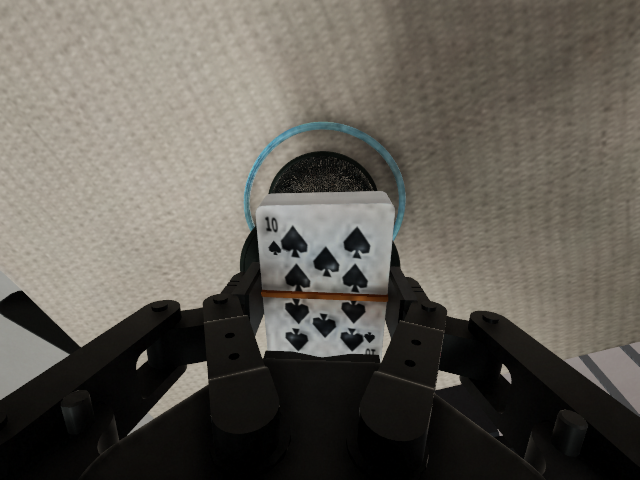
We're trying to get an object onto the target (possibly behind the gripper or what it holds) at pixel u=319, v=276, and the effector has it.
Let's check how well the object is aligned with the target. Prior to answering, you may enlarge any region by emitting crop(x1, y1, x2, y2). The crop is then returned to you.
crop(190, 60, 520, 390)
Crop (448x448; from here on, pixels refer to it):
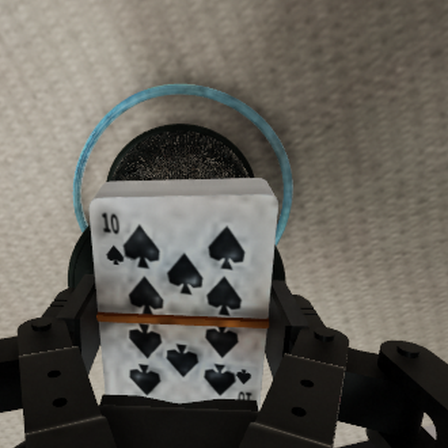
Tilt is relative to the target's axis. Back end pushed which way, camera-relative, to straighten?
Away from the camera.
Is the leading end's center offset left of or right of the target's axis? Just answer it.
right
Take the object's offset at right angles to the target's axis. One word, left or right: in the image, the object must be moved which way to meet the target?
left
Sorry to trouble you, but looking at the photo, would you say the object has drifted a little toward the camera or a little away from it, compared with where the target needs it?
toward
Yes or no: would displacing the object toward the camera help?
No
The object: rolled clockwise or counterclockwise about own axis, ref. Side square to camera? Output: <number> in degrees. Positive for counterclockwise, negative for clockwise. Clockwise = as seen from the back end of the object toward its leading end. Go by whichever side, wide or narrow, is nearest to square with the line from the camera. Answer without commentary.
3.4
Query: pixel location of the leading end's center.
(184, 291)
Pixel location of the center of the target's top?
(175, 294)
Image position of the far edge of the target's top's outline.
(170, 374)
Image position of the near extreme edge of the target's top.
(181, 191)
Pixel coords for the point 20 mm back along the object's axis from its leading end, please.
(183, 323)
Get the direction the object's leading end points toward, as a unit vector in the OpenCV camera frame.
[0.04, -0.40, 0.91]
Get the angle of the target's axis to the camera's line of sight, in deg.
35.3°
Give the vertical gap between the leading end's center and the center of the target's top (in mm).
9 mm
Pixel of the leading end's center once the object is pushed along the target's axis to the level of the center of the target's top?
(185, 278)
